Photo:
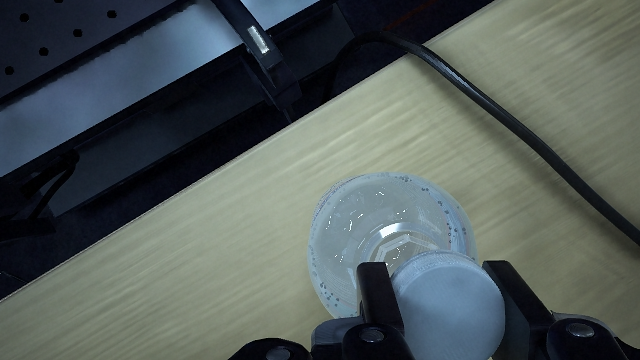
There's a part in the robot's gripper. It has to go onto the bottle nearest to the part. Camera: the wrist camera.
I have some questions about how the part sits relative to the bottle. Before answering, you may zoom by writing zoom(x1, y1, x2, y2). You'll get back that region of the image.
zoom(330, 150, 540, 360)
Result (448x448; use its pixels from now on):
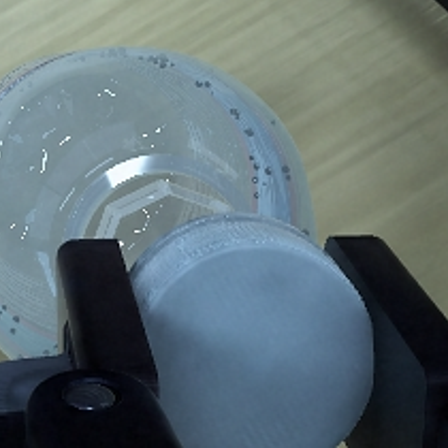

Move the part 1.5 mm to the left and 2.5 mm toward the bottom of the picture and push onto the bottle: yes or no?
No. That move goes the wrong way. Swing the part's rear end 4° toward the top of the picture, pivoting on its leading end. Move the part 1.5 mm to the left and 2.5 mm toward the top of the picture. Then guide it straight on.
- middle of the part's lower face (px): [232, 331]
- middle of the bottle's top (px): [173, 266]
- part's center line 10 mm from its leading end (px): [250, 356]
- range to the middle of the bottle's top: 19.6 cm
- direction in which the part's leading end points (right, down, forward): [-0.01, -0.07, 1.00]

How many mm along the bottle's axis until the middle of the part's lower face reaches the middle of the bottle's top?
Hard to tell when looking along the axis: roughly 24 to 44 mm. A look from the side would settle it.
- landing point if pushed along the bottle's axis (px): [184, 283]
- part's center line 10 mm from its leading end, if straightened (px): [250, 350]
